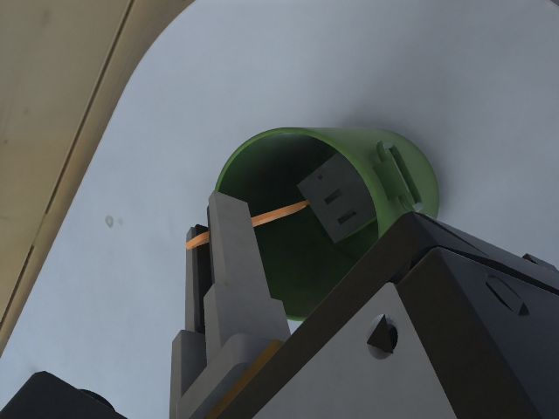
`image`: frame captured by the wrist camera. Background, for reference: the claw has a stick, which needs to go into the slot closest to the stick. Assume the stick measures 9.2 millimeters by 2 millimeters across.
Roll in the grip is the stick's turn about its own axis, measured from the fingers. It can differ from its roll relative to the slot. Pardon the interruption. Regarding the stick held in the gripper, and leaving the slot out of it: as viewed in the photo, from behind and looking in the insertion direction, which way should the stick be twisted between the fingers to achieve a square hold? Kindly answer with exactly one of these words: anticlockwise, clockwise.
anticlockwise

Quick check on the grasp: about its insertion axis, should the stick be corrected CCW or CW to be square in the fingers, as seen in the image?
CCW

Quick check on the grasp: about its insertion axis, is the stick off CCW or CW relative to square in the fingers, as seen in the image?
CW

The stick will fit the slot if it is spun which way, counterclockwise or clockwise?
counterclockwise

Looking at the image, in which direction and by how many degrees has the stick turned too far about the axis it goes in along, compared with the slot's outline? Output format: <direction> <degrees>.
clockwise 6.5

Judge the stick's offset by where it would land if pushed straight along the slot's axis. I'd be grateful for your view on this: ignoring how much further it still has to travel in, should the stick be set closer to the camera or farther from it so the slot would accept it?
closer

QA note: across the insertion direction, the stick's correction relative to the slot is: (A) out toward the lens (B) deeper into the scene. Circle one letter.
A

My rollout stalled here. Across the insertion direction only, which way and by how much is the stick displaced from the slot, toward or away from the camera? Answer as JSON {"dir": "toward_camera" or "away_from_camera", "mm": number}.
{"dir": "away_from_camera", "mm": 4}
